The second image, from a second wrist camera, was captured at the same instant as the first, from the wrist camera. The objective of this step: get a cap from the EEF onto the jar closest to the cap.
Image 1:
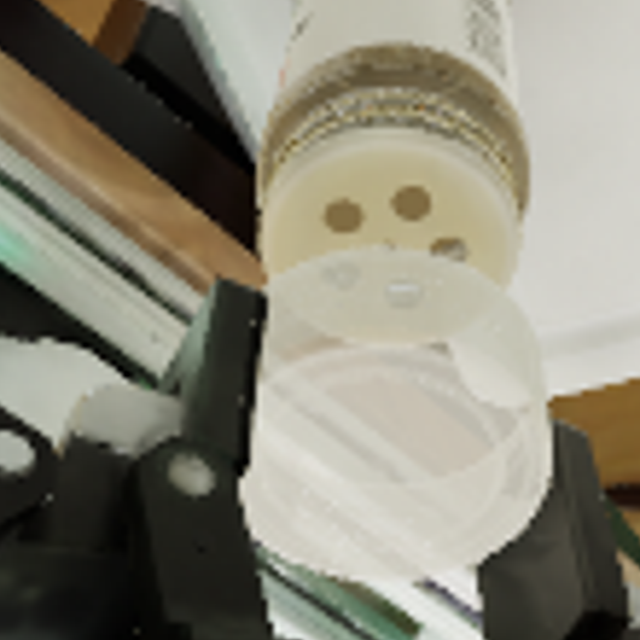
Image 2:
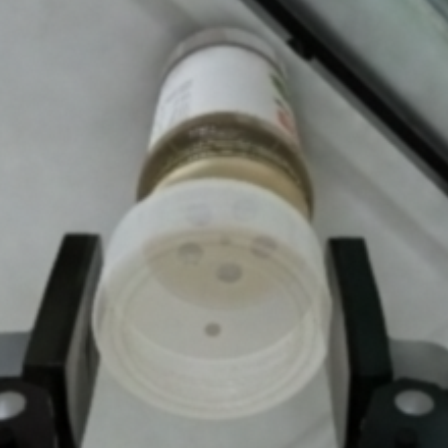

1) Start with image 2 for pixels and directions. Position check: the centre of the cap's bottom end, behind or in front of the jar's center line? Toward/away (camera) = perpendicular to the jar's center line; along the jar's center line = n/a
In front
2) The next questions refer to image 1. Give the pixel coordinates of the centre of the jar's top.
[389, 250]
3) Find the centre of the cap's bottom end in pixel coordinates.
[383, 376]
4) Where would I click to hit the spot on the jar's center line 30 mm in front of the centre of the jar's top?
[383, 384]
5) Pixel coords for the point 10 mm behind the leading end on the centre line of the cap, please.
[382, 425]
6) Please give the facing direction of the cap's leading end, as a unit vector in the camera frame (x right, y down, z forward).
[0.03, -0.56, 0.83]
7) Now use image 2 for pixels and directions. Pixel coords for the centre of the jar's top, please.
[225, 240]
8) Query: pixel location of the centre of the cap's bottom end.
[214, 276]
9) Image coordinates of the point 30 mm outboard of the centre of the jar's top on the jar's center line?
[224, 317]
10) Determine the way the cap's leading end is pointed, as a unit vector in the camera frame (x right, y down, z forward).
[0.02, -0.47, 0.88]
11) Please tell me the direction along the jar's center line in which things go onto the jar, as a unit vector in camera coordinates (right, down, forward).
[0.02, -0.46, 0.89]
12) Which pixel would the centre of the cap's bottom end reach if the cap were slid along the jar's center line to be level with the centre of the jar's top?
[215, 222]
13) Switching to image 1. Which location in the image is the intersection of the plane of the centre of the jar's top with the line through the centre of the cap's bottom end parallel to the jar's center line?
[388, 277]
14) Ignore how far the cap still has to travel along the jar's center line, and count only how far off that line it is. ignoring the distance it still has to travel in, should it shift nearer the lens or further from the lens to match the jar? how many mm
nearer the lens, 5.1 mm
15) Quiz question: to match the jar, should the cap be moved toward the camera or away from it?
Toward it
